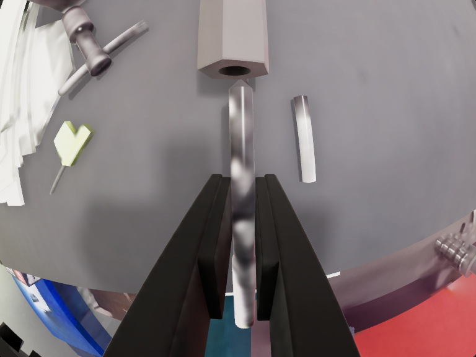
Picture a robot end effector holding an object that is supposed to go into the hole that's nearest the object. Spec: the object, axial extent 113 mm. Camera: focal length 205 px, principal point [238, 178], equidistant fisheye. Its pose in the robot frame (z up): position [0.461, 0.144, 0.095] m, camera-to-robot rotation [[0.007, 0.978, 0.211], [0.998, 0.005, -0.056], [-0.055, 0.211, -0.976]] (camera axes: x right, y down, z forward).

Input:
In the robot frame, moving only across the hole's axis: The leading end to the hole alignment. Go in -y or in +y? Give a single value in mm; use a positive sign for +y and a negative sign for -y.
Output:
-2.1
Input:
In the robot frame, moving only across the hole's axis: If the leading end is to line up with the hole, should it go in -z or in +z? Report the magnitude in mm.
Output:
-z, 1.5 mm
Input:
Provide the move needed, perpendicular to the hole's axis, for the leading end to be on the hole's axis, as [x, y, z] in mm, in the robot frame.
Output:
[0.0, -2.1, -1.5]
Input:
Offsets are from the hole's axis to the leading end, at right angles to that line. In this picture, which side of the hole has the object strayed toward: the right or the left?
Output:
It has strayed toward the right.
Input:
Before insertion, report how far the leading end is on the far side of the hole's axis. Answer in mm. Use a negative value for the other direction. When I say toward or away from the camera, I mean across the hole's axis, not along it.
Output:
-1.6
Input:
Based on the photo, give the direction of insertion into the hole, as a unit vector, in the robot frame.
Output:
[-1.00, 0.00, 0.00]
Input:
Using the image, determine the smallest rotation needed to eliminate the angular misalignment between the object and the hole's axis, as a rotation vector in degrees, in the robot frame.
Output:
[0, 0, -1]
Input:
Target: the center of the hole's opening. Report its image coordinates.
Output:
[234, 71]
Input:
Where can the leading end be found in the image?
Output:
[240, 79]
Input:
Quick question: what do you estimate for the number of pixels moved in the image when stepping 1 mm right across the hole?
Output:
2.9
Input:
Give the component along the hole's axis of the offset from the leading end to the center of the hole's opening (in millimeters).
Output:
3.7 mm
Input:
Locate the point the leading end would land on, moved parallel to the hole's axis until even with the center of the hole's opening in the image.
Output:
[240, 69]
